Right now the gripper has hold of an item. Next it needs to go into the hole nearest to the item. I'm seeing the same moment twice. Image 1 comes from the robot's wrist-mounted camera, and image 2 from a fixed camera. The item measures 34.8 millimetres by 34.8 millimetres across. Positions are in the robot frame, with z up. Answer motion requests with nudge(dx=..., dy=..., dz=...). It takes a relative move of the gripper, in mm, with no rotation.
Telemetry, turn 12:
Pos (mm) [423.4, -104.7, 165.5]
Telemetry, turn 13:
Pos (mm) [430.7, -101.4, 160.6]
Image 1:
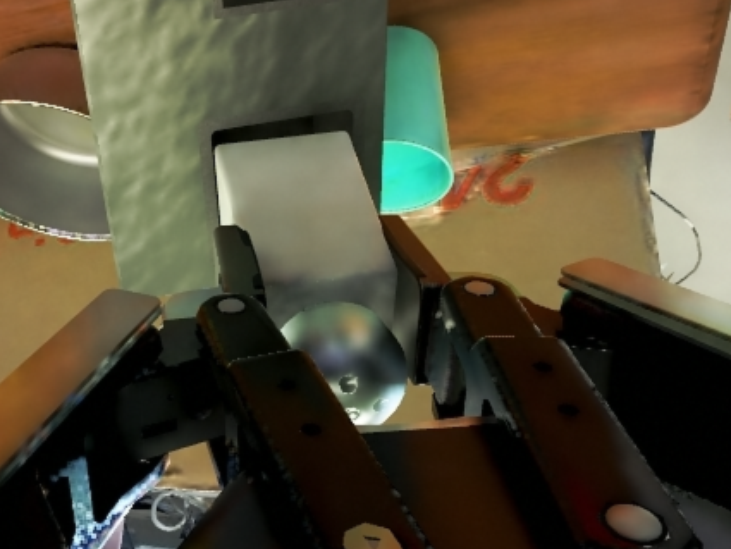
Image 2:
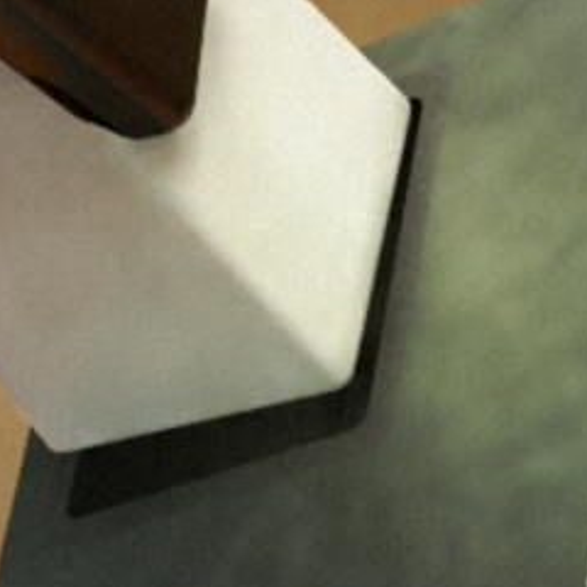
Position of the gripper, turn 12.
[423.4, -104.7, 165.5]
